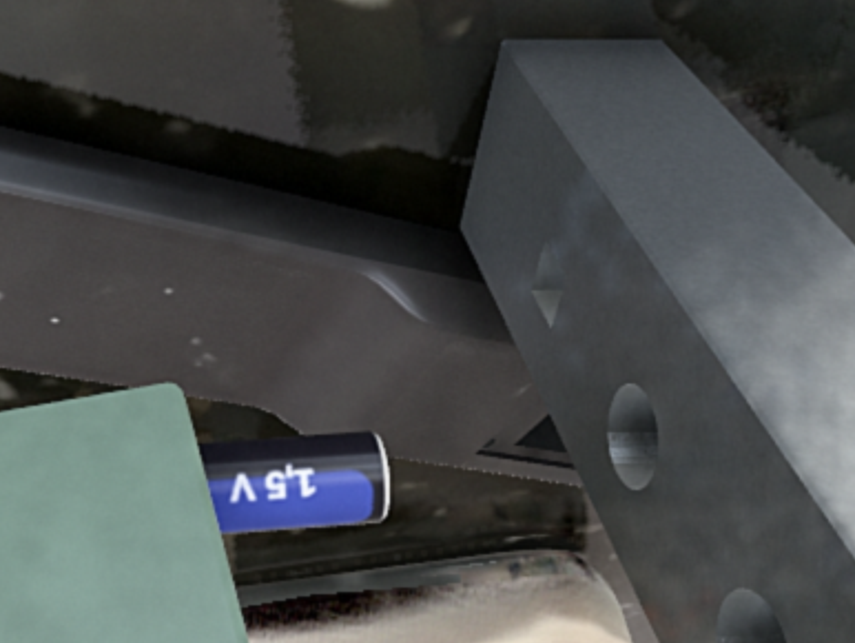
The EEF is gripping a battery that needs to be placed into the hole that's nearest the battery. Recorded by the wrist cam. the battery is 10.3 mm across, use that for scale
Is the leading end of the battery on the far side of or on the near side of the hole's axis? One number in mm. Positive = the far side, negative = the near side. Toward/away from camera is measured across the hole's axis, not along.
-2

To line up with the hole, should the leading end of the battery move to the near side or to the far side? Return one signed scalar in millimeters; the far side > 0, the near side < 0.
+2
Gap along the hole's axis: 30 mm

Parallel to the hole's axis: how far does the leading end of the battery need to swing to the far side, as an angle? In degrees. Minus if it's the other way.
+2.8

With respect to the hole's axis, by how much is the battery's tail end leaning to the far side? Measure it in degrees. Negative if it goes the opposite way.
+2.8

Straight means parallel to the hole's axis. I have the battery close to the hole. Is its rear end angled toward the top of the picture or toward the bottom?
Bottom

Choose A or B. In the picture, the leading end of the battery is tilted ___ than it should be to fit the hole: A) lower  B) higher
B
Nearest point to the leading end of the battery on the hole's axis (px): [377, 444]
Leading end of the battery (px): [382, 475]
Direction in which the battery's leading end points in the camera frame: [1.00, -0.07, 0.04]
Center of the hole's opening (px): [631, 436]
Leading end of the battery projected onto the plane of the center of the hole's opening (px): [640, 467]
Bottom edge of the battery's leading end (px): [386, 521]
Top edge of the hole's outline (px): [628, 383]
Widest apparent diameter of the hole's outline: 106 px
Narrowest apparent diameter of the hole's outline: 50 px
